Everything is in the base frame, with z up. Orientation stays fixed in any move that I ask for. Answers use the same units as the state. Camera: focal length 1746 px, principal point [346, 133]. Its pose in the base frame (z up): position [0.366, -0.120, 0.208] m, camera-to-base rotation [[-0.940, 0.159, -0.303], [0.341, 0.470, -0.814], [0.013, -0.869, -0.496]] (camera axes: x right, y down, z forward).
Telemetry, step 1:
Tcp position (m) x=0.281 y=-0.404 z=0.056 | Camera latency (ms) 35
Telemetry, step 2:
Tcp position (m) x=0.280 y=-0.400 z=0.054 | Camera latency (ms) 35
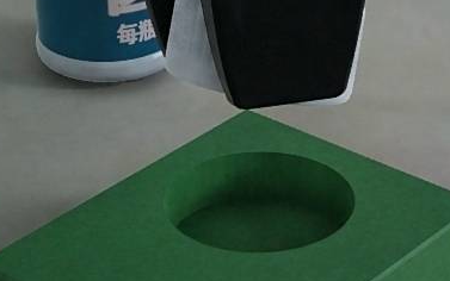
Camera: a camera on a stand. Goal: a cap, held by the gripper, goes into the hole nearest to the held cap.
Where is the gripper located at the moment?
x=0.280 y=-0.400 z=0.054
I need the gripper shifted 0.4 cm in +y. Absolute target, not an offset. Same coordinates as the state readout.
x=0.280 y=-0.396 z=0.054
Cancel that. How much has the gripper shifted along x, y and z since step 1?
x=-0.001 y=0.004 z=-0.002
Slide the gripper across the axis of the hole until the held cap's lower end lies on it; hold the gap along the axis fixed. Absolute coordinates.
x=0.280 y=-0.400 z=0.054
